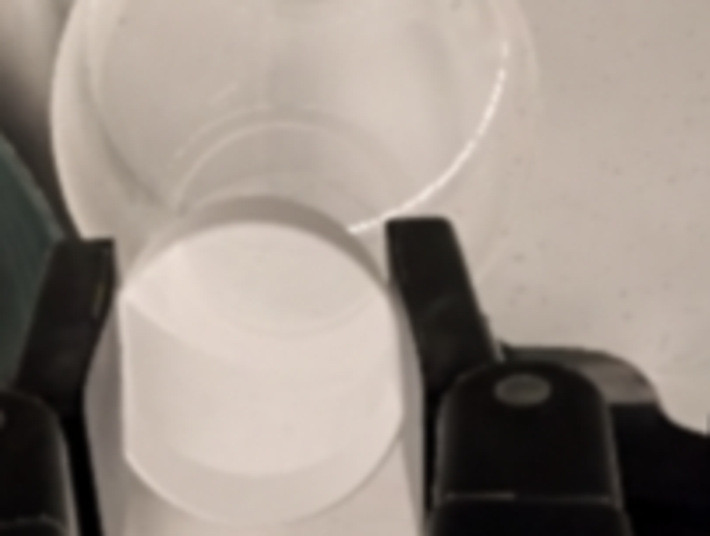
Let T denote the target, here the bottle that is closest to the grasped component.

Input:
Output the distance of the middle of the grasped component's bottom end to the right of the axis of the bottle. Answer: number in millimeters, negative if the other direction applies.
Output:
-2.6

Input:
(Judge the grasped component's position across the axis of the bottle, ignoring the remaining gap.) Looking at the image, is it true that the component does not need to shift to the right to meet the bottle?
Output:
No

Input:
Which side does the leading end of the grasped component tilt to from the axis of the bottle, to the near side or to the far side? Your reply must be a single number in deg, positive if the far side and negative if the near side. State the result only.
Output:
13

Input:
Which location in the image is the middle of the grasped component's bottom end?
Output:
(255, 336)

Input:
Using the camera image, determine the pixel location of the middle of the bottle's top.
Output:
(285, 241)

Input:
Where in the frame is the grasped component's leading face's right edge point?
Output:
(397, 348)

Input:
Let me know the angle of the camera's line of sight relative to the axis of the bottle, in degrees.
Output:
22°

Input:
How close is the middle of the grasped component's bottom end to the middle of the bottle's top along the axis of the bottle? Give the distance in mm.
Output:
26.9 mm

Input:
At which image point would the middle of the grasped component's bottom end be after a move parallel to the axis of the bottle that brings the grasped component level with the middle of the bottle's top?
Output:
(264, 239)
